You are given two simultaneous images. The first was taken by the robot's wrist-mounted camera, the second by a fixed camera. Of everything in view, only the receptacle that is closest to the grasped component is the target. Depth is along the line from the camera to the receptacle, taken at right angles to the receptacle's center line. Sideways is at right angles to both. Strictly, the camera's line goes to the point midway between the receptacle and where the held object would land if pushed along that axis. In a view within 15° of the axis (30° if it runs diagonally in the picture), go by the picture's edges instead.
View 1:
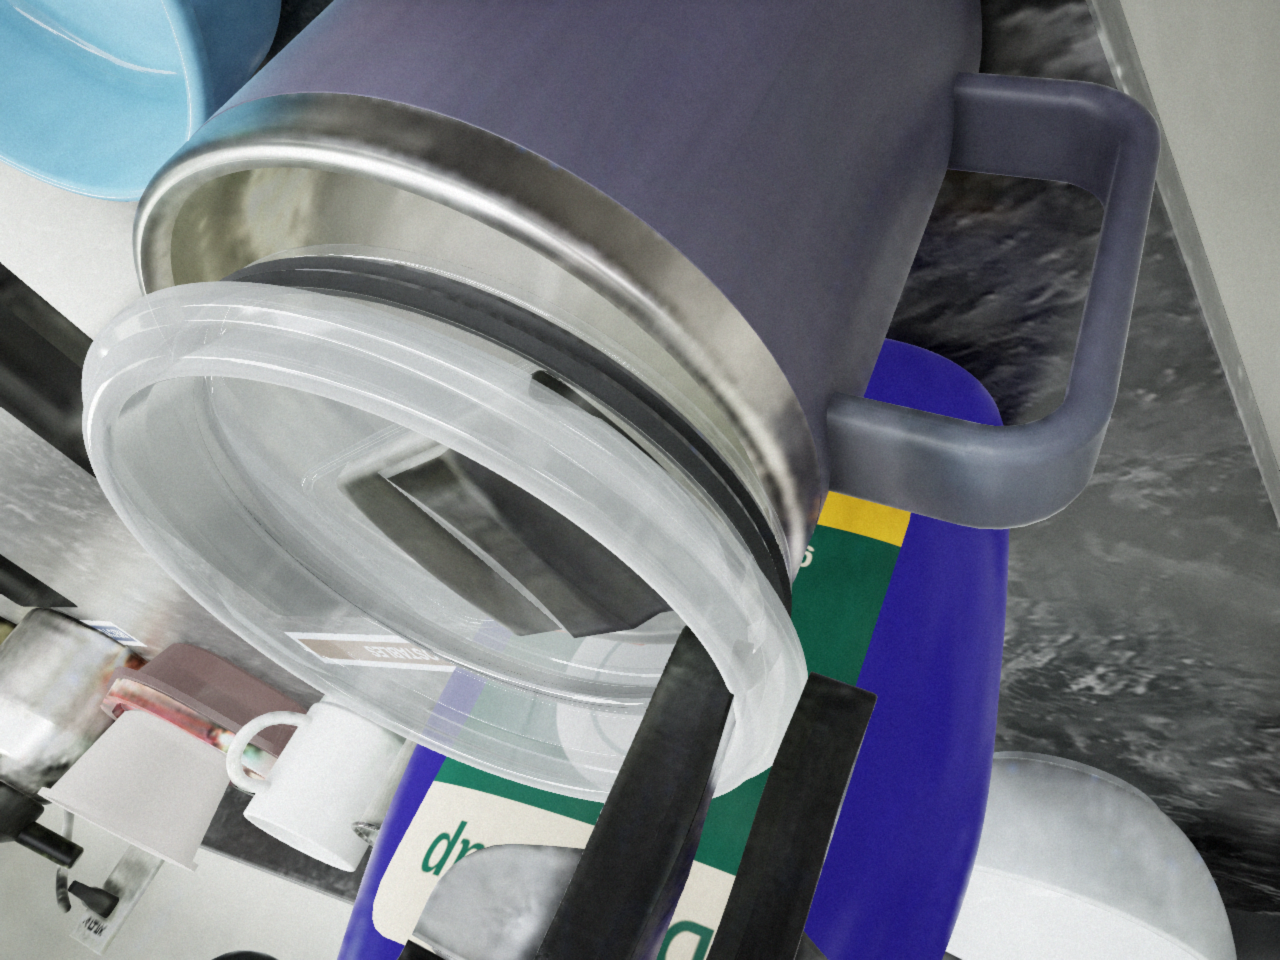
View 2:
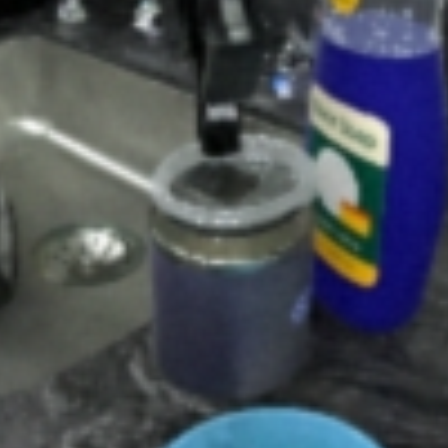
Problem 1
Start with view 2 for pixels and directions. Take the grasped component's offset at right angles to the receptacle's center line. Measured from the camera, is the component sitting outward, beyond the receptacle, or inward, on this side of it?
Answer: Outward
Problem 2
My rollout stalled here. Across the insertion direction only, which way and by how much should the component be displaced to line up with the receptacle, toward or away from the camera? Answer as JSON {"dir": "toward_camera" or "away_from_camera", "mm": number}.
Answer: {"dir": "toward_camera", "mm": 6.6}
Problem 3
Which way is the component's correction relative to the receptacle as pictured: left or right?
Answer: Left
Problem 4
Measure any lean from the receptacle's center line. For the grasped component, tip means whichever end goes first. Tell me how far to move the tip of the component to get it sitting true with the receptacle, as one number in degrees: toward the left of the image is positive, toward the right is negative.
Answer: 3°
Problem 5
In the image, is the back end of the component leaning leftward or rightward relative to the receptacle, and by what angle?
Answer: Leftward, 3°
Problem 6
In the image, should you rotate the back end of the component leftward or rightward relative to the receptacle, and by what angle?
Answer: Rightward, 3°
